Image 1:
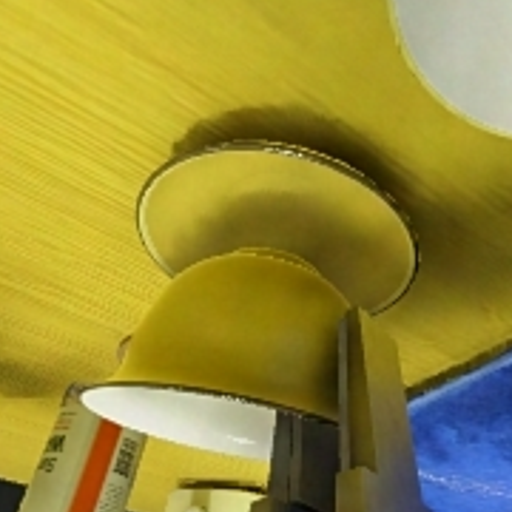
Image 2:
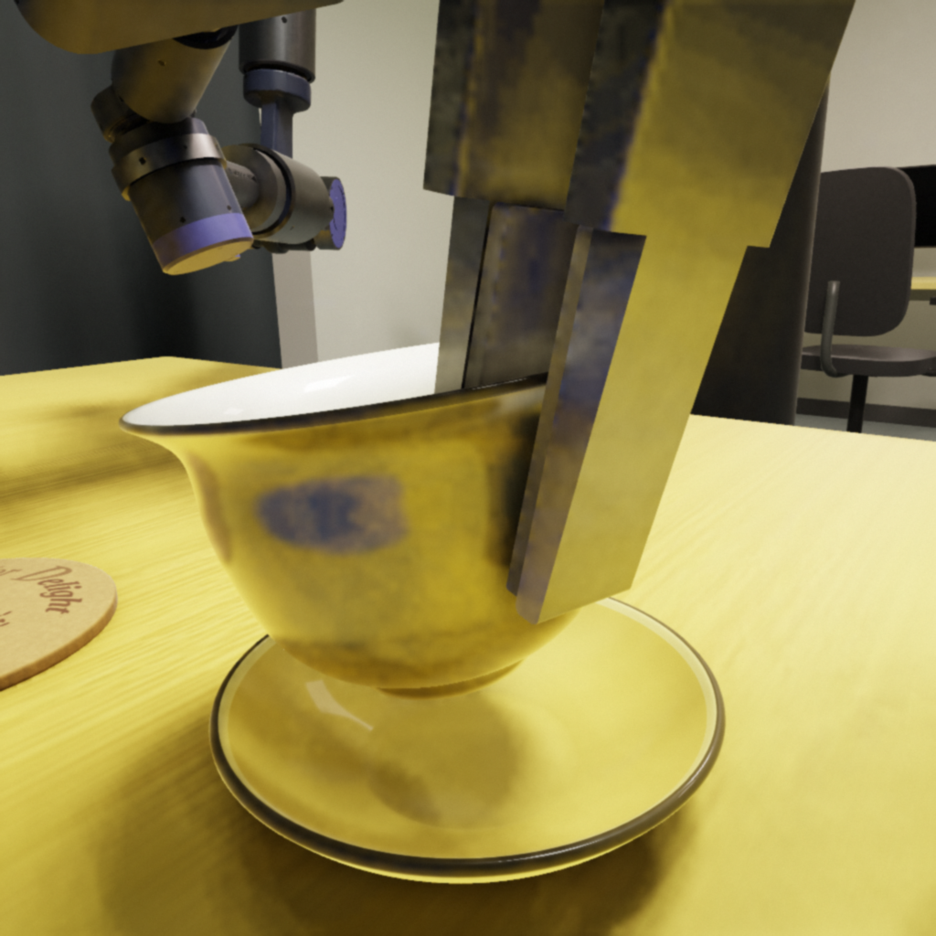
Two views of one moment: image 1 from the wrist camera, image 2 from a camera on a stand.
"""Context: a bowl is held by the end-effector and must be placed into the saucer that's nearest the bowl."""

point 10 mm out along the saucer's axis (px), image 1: (271, 281)
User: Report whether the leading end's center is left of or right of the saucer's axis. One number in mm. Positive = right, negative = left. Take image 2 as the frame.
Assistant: -4
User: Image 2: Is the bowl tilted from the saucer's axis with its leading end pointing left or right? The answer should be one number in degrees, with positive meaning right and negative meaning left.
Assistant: 7
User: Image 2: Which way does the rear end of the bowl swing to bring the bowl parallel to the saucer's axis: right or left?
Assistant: right
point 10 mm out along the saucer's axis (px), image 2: (465, 627)
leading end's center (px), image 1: (273, 273)
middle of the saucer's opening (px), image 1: (276, 256)
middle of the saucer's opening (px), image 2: (466, 674)
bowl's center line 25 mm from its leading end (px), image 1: (257, 341)
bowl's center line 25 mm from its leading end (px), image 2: (425, 530)
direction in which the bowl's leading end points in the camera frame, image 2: [0.15, 0.96, 0.23]
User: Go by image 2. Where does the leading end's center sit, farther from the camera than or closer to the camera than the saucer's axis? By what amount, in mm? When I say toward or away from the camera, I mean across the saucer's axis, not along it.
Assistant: 1 mm farther
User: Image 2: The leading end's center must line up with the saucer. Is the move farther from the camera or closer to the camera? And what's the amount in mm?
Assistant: 1 mm closer
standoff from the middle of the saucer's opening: 4 mm
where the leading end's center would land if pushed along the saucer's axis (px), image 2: (446, 673)
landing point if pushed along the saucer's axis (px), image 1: (275, 263)
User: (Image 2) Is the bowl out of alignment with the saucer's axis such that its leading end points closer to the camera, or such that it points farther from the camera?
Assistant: closer
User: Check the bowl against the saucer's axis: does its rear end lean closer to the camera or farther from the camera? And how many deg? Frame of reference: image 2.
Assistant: 2° farther
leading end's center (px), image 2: (446, 653)
